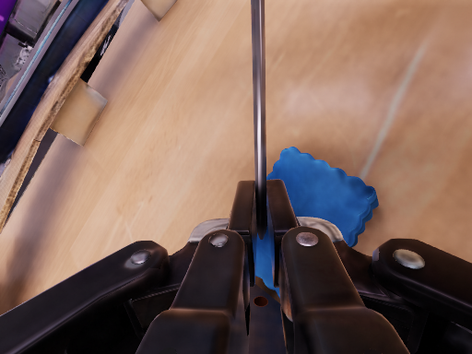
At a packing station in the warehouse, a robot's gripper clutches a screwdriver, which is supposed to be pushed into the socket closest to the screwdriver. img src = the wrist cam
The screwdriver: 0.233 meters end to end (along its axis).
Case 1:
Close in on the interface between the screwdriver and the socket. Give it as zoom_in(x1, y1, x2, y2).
zoom_in(140, 154, 340, 354)
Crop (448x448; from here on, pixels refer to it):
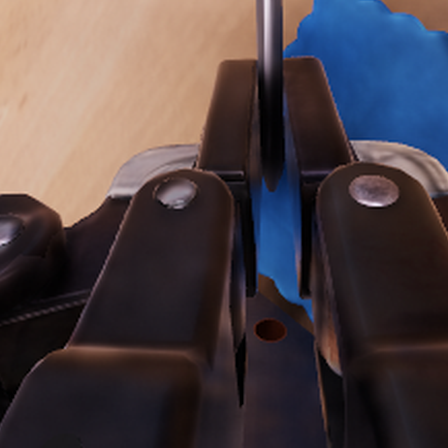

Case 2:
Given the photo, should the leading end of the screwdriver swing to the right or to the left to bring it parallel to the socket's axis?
left

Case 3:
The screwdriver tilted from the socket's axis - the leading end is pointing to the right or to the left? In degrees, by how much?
right, 3°

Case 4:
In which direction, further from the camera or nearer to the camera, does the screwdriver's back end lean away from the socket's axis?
nearer

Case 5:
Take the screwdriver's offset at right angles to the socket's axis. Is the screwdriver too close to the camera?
Yes.

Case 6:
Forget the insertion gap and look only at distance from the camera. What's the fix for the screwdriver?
Move it away from the camera.
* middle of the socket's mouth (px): (270, 330)
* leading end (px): (272, 189)
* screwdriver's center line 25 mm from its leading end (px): (267, 63)
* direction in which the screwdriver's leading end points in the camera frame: [0.06, 0.96, 0.26]
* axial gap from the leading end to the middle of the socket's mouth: 31.8 mm
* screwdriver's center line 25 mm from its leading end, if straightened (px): (274, 60)
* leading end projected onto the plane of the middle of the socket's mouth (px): (268, 337)
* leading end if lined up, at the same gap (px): (273, 185)
